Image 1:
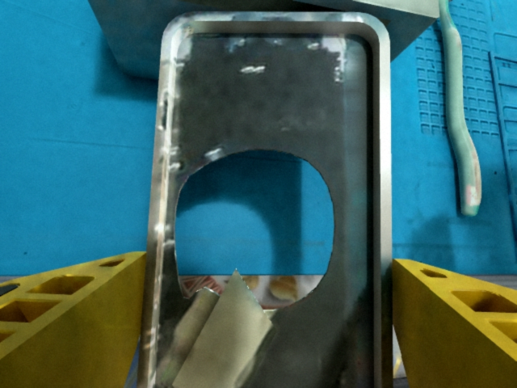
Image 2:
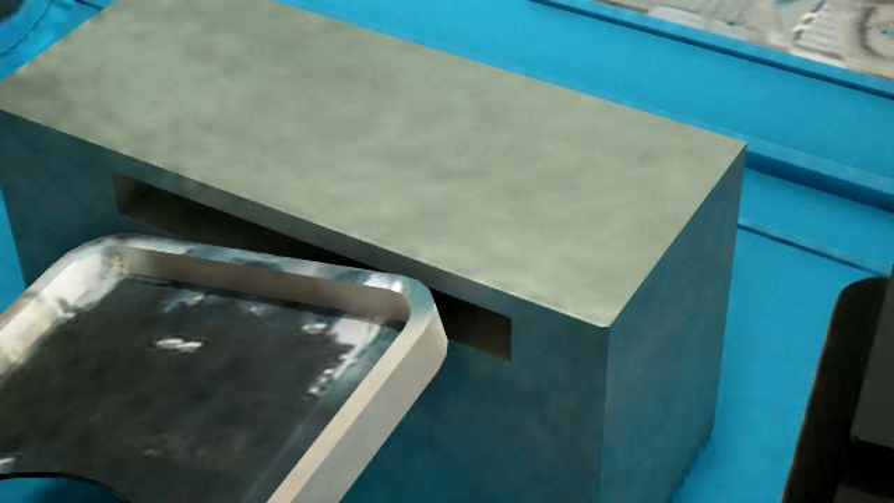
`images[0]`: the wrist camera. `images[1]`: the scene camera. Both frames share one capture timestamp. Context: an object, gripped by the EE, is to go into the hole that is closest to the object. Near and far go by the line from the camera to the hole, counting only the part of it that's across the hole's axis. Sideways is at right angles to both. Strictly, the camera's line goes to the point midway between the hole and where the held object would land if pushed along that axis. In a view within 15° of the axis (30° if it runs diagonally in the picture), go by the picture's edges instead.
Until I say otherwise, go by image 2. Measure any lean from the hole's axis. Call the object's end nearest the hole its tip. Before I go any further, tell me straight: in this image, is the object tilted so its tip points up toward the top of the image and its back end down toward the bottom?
Yes

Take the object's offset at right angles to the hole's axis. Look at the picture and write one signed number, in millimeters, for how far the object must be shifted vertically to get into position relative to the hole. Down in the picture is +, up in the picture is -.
+2.5 mm

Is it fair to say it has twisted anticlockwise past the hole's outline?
Yes

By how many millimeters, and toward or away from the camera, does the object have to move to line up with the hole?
2.8 mm toward the camera.

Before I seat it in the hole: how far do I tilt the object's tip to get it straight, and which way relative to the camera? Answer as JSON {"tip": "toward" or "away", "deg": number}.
{"tip": "away", "deg": 2.7}

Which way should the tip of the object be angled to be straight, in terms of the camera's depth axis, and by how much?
Away from the camera, 2.7°

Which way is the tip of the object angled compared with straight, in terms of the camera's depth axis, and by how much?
Toward the camera, 2.7°
